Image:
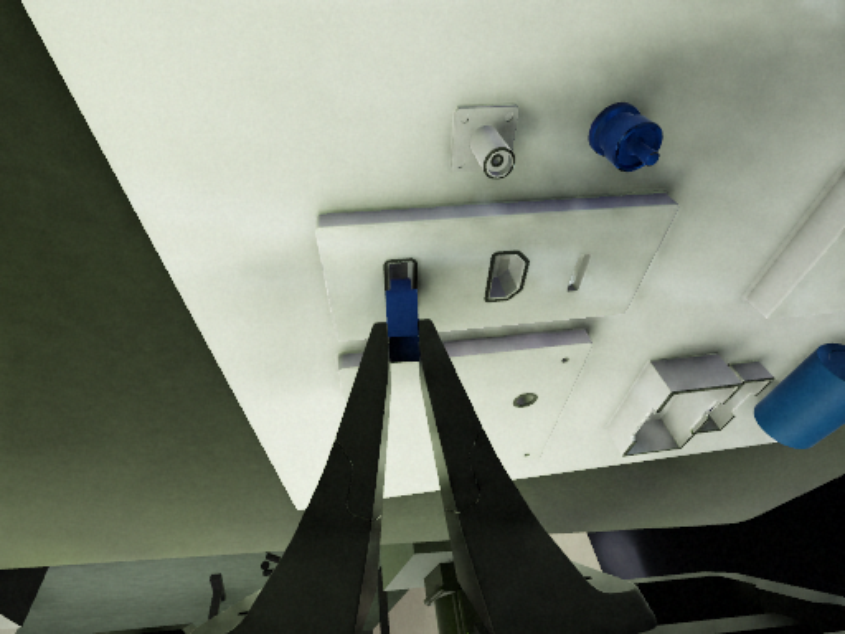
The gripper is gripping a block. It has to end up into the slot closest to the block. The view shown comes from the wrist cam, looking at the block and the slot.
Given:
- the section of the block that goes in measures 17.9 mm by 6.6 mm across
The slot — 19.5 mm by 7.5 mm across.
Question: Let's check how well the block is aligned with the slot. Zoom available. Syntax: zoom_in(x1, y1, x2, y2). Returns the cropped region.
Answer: zoom_in(330, 230, 500, 400)
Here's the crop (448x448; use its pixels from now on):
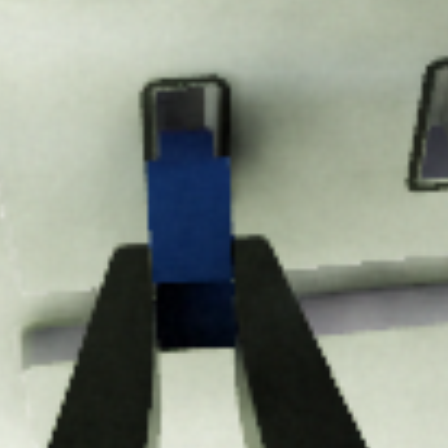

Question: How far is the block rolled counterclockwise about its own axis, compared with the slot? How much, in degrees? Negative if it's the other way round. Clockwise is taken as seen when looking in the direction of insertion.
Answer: 0

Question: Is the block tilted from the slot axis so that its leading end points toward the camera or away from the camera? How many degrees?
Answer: away, 10 degrees

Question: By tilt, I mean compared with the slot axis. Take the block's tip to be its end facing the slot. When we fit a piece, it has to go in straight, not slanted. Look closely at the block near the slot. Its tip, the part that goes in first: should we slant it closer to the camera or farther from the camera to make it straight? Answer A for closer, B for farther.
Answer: A

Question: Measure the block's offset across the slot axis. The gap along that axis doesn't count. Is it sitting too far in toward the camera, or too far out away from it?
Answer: Too far out away from it

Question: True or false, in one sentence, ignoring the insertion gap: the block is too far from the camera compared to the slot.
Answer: True, it is too far from the camera.

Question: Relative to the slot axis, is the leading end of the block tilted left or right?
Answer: right
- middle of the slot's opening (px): (187, 150)
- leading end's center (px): (187, 190)
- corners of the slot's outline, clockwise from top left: (154, 91), (215, 87), (216, 203), (160, 208)
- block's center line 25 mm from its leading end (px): (194, 312)
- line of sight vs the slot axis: 40 degrees
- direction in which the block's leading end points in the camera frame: [-0.07, -0.56, 0.82]
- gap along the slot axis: 3.7 mm
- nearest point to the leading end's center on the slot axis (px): (190, 169)
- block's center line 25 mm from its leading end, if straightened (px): (211, 339)
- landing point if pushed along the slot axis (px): (184, 171)
